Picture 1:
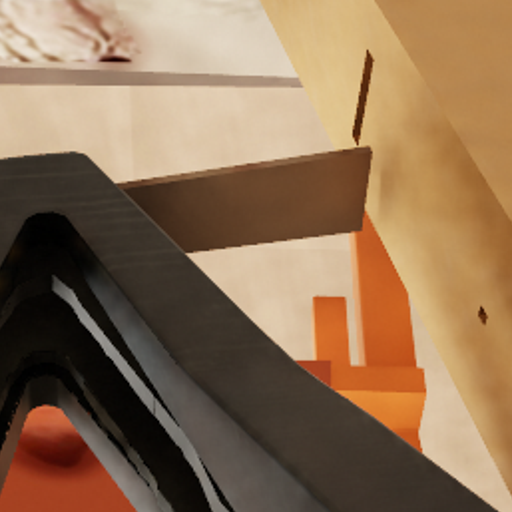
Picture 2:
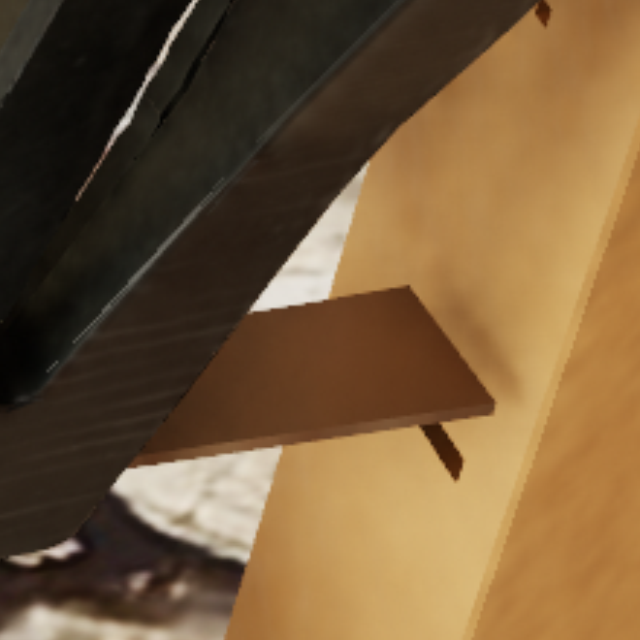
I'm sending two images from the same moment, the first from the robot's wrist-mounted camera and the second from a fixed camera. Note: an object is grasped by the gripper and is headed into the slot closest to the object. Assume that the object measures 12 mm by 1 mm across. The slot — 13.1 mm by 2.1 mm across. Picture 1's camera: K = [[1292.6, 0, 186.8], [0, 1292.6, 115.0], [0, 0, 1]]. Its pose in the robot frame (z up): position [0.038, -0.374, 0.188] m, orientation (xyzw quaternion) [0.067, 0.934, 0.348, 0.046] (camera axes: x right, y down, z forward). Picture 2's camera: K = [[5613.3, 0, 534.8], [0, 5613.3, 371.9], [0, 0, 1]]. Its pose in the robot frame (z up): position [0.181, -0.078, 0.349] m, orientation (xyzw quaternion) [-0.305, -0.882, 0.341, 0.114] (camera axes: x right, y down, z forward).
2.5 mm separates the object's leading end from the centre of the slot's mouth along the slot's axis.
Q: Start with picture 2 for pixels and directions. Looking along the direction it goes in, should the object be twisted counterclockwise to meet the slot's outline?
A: No.

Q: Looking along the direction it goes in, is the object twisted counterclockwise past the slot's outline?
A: Yes.

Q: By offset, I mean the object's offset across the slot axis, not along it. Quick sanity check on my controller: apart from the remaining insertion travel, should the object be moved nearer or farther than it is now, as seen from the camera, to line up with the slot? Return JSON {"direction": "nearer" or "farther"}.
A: {"direction": "farther"}

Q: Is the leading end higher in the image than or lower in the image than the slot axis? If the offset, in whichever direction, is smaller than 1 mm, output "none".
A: higher

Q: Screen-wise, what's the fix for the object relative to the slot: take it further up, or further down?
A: Take it further down on the screen.

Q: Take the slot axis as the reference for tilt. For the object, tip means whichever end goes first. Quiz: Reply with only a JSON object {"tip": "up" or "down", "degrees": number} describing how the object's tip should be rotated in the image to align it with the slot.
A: {"tip": "down", "degrees": 2}

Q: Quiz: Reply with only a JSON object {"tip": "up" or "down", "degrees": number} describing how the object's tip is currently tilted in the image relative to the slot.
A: {"tip": "up", "degrees": 2}
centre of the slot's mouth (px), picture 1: (362, 99)
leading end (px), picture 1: (365, 189)
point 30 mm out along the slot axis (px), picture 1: (105, 134)
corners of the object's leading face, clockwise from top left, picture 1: (370, 145), (373, 151), (361, 231), (358, 225)
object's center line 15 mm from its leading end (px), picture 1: (235, 208)
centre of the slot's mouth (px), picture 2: (417, 405)
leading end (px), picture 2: (451, 349)
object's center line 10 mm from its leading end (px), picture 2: (313, 373)
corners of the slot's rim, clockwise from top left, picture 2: (378, 327), (464, 460), (456, 484), (370, 351)
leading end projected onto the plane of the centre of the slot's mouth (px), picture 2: (484, 344)
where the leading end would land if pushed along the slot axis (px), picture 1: (386, 186)
